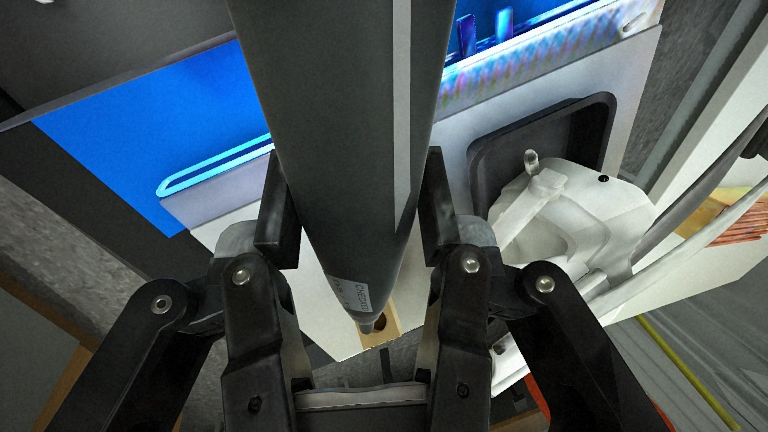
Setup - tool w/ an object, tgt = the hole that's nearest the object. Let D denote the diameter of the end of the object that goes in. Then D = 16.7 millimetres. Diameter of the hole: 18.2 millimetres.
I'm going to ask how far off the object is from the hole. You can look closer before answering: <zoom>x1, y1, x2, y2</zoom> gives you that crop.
<zoom>290, 280, 410, 400</zoom>
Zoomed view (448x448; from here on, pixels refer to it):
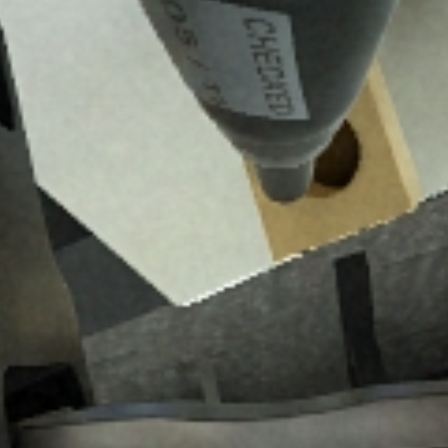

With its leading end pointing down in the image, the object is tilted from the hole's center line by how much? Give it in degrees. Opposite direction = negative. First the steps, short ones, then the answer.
Leading end at [285, 177]
50 mm back along its center line: [278, 55]
If it were straight, that would be at [226, 199]
The difference has a component of 142.8 px up in the image
At about 6.92 px/mm, that's 142.8 / 6.92 = 20.6 mm
Its back end leans asin(20.6 / 50) = 24° that way, so its leading end points down in the image
Answer: 24

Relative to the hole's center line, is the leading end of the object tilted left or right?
Left

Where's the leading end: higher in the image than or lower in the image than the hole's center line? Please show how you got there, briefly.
Leading end at [285, 177], hole at [319, 153]
Gap along the axis ≈ 28.7 mm
Pushed straight in, it lands at [308, 168]
Its miss has a component of 15.7 px down in the image
Scale that way ≈ 4.89 px/mm
Offset = 15.7 / 4.89 = 3.2 mm
Answer: Lower

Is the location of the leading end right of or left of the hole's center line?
Left

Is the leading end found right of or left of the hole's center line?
Left

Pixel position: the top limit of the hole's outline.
[319, 109]

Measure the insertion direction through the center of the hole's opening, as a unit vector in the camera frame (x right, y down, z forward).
[0.12, 0.30, 0.95]

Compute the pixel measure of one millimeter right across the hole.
4.5

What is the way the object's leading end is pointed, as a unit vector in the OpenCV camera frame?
[-0.02, 0.67, 0.74]

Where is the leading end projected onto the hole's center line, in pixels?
[297, 159]
